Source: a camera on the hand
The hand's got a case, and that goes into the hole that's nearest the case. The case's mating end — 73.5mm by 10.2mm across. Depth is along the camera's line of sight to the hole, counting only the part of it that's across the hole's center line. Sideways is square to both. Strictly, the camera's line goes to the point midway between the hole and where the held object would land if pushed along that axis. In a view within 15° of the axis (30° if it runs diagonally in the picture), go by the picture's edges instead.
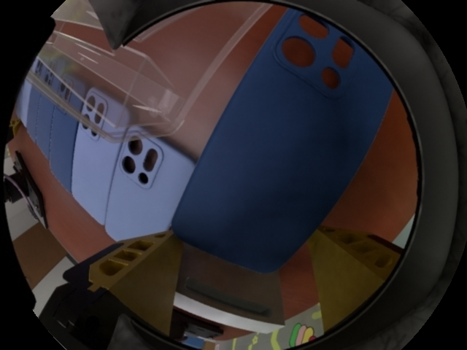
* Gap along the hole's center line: 29.2 mm
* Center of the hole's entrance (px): (232, 301)
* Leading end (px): (222, 255)
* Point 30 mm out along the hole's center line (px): (258, 284)
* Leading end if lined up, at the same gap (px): (257, 284)
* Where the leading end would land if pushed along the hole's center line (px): (203, 275)
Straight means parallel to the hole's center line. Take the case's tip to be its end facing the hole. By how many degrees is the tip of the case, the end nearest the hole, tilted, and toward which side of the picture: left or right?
4° to the right
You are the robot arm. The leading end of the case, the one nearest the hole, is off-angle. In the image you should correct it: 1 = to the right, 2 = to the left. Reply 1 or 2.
2
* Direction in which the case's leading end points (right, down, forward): [-0.48, 0.83, 0.29]
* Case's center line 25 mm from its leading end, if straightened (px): (244, 230)
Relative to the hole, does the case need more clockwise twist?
Yes.
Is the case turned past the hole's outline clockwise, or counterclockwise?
counterclockwise
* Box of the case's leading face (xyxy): [174, 229, 264, 276]
